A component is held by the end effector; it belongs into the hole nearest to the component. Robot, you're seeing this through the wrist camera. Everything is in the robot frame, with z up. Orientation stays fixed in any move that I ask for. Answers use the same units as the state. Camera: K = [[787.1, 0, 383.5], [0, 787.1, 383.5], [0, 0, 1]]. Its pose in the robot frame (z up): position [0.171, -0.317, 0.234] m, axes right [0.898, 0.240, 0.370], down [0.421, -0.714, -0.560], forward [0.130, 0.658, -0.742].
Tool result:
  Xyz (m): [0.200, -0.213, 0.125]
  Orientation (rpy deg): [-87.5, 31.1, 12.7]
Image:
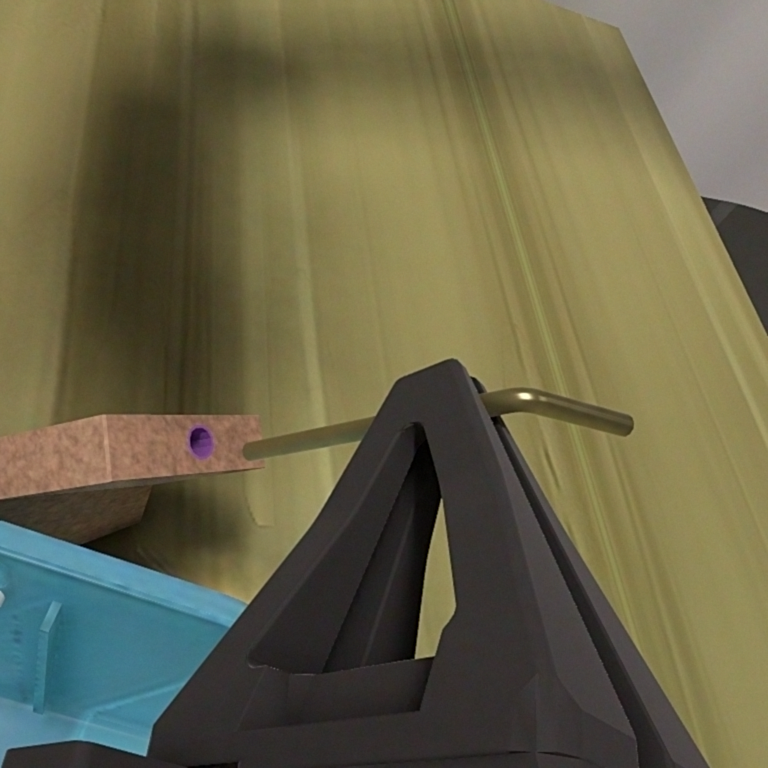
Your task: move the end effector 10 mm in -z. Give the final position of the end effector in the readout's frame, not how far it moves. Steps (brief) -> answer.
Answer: Now at [0.200, -0.213, 0.125]
Move by [0.000, 0.000, -0.010]
x: 0.200 + 0.000 = 0.200
y: -0.213 + 0.000 = -0.213
z: 0.125 - 0.010 = 0.115
=> [0.200, -0.213, 0.115]

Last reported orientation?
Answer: [-87.5, 31.1, 12.7]
